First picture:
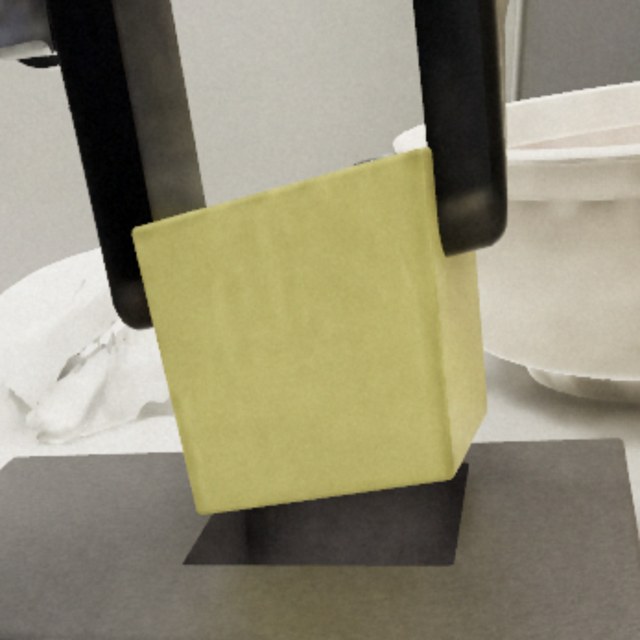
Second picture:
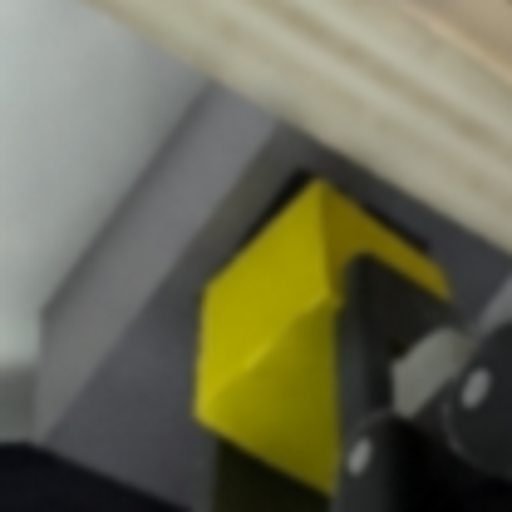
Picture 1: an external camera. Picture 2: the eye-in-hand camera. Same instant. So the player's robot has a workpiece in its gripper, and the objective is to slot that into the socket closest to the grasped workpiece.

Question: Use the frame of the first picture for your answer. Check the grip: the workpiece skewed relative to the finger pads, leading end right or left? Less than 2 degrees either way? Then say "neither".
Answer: neither
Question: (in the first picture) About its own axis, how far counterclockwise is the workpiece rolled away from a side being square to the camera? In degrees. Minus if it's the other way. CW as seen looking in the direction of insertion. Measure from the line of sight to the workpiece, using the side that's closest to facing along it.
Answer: -15
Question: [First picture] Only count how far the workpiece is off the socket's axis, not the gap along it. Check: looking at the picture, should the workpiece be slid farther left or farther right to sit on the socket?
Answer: Farther left
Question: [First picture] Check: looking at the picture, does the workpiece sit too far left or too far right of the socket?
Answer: Too far right
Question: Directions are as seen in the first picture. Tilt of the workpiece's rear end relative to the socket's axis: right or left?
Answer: left
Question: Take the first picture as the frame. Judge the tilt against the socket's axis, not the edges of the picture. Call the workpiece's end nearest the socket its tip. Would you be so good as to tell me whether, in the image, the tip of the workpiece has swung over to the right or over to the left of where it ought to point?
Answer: It has swung 7° over to the right.
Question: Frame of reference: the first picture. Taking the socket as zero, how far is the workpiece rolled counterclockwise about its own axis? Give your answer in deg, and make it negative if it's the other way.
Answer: -4
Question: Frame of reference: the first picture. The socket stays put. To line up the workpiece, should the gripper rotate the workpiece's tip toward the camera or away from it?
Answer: Rotate the tip 7° away from the camera.
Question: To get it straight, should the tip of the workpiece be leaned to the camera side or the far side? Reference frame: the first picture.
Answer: Lean it 7° to the far side.
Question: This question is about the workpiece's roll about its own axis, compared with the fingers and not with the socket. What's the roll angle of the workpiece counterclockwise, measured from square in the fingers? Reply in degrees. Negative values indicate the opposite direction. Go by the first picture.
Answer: -5
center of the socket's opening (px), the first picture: [333, 510]
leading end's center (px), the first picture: [348, 463]
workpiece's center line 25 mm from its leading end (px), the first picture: [314, 233]
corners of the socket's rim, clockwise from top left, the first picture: [240, 468], [469, 462], [453, 565], [181, 565]
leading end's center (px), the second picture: [323, 279]
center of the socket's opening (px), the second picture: [315, 272]
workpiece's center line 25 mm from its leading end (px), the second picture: [333, 383]
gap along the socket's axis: 5.6 mm
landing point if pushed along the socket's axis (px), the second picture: [317, 262]
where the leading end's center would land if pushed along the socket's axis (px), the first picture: [349, 507]
